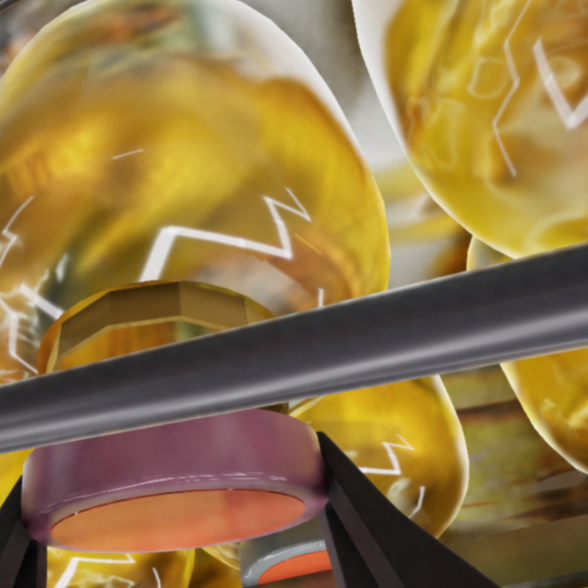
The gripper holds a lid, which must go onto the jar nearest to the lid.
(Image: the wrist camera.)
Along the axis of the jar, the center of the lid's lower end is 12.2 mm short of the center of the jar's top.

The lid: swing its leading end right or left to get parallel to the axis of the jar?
Right
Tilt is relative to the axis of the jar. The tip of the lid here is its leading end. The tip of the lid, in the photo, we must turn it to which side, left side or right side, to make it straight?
right
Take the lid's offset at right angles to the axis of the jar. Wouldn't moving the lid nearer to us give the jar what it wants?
Yes
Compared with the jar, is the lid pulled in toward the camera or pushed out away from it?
Pushed out
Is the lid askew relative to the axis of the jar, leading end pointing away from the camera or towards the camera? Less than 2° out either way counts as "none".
Towards
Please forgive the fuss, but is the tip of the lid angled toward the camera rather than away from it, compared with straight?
Yes
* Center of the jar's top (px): (167, 402)
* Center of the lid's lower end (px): (171, 463)
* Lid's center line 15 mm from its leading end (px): (178, 525)
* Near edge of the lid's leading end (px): (173, 407)
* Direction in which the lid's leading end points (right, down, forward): [-0.09, -0.86, 0.51]
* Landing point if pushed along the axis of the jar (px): (169, 422)
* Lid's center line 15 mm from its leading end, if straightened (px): (173, 520)
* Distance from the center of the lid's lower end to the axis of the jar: 8.8 mm
